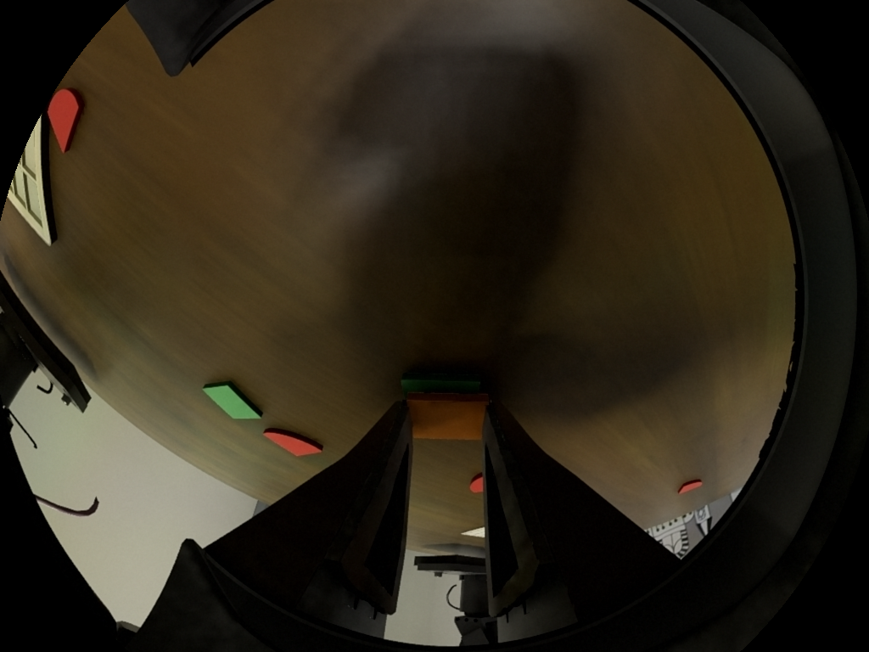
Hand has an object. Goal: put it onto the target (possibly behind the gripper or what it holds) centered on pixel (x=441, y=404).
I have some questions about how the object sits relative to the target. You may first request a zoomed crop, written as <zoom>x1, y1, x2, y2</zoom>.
<zoom>370, 340, 530, 500</zoom>
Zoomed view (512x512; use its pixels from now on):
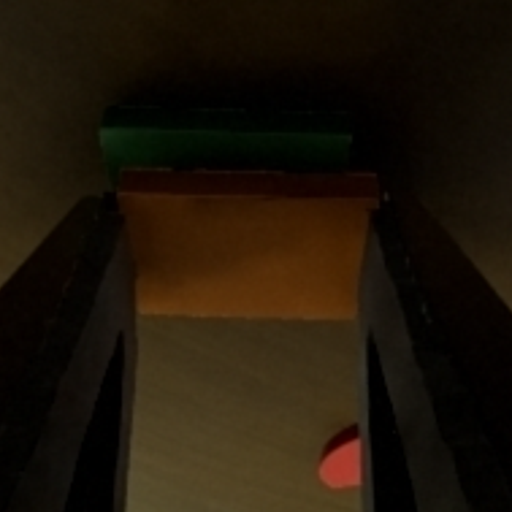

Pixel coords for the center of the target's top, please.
x=227, y=206

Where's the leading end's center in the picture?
x=248, y=237

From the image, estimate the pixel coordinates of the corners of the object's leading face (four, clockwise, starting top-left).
x=119, y=166, x=378, y=171, x=355, y=294, x=140, y=288

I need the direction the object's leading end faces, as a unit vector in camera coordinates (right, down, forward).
[0.06, -0.67, 0.74]

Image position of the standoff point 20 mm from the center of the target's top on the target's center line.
x=212, y=376

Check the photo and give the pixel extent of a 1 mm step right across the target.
9.4

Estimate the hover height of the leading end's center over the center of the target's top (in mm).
3.2 mm

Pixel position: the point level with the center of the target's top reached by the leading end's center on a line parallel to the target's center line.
x=249, y=212

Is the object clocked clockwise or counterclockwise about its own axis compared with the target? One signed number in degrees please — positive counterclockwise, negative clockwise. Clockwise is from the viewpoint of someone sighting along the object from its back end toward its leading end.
-1.1

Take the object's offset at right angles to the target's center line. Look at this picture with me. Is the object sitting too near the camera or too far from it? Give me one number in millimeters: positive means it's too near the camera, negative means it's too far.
-0.9 mm

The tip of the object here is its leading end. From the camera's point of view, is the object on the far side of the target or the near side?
The far side

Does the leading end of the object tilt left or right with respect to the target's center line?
Left
